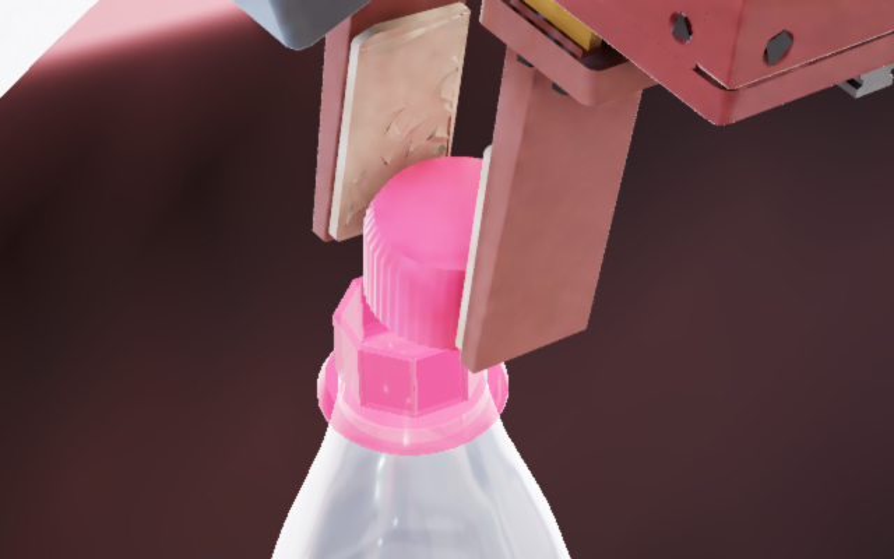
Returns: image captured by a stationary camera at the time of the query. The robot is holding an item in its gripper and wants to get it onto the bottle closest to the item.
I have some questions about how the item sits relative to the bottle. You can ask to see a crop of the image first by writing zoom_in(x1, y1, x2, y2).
zoom_in(250, 60, 640, 450)
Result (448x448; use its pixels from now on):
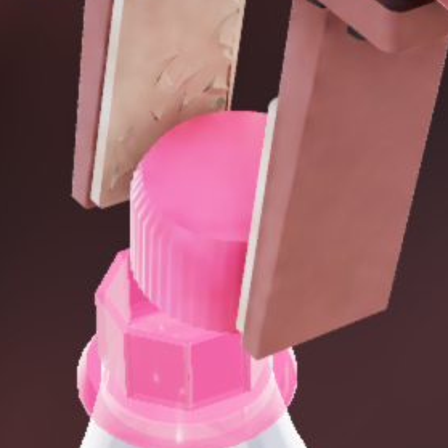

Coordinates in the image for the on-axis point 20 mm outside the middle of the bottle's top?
x=178, y=179

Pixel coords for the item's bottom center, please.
x=238, y=259

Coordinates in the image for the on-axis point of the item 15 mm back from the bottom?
x=240, y=180

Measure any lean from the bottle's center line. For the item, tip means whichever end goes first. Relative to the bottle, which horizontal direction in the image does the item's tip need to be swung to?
Right

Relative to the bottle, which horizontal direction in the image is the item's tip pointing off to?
Left

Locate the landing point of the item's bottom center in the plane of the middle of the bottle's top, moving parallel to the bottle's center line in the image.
x=239, y=293

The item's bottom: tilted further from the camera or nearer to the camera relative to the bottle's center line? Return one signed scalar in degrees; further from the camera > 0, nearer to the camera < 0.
+3

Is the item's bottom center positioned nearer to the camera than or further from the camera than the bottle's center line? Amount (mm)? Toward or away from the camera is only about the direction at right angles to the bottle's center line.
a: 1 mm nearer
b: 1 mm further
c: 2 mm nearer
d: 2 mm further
c

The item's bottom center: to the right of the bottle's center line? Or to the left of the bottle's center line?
Right

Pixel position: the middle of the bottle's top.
x=183, y=288

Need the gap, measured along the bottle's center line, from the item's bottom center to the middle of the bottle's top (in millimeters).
6 mm
